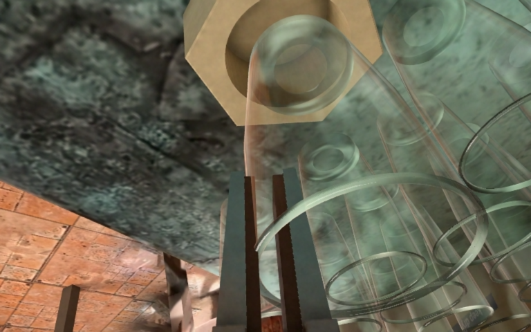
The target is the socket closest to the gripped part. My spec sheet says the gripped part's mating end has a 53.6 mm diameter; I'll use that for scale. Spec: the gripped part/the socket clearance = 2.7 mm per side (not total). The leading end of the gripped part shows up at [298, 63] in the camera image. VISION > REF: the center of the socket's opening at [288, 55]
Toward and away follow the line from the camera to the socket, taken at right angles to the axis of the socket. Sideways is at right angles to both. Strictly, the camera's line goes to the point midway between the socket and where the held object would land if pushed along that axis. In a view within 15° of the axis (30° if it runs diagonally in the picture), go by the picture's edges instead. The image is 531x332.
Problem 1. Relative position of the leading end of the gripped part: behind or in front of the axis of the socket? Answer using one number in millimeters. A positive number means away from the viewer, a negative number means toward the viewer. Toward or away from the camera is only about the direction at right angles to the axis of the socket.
2.9
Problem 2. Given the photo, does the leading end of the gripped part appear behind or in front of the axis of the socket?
Behind
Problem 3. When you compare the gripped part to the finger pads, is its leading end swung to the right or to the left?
Left
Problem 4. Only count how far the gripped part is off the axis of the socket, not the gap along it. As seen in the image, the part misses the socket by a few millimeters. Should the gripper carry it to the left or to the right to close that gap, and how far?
To the left, 2.6 mm
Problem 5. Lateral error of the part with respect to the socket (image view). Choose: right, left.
Right
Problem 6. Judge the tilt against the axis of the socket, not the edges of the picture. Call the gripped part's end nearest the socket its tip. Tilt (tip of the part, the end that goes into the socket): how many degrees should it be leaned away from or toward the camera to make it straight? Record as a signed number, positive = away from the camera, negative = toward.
-5°
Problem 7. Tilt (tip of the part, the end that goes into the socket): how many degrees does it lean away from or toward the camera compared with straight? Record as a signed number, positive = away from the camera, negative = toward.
5°
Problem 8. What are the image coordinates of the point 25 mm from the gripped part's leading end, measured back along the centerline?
[309, 92]
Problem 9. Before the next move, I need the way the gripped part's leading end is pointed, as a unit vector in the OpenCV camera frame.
[-0.11, -0.67, 0.73]
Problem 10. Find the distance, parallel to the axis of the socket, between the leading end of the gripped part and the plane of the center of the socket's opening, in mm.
4.7 mm
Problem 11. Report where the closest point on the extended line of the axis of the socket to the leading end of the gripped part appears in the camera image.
[291, 61]
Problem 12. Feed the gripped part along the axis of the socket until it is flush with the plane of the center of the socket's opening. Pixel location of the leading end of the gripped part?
[296, 58]
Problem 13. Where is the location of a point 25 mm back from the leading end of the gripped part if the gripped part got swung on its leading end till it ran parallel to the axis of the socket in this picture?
[311, 95]
